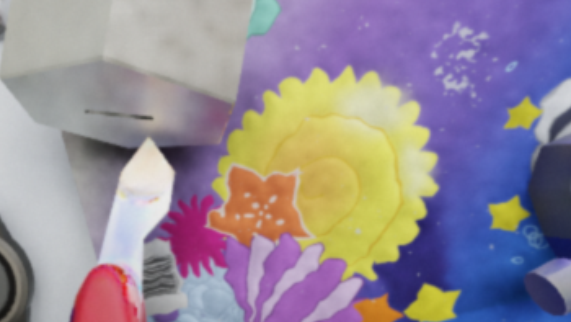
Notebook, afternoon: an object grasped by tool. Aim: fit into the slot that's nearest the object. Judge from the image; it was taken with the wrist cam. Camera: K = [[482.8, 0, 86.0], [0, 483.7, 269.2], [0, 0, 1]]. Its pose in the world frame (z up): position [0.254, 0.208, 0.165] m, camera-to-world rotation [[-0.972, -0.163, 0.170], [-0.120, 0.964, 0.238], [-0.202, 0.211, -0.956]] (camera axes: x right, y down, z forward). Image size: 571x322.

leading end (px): x=149, y=137
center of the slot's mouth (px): x=118, y=114
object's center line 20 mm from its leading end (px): x=141, y=220
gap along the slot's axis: 1 mm
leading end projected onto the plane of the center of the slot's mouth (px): x=150, y=132

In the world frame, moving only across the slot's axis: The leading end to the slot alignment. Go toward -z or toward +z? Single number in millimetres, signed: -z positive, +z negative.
-10

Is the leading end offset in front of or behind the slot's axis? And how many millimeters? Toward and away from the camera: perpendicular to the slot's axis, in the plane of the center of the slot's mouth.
behind, 9 mm

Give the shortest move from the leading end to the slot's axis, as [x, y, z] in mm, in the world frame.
[6.7, -2.4, 9.8]

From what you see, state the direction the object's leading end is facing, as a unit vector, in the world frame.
[0.07, -0.97, -0.22]

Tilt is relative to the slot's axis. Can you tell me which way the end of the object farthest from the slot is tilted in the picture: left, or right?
Right

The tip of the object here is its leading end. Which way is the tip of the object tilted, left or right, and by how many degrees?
Left, 4.3 degrees

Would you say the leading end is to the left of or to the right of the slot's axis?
right

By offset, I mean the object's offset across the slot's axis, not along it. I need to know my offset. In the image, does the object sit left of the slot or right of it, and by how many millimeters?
Right of it, 8 mm
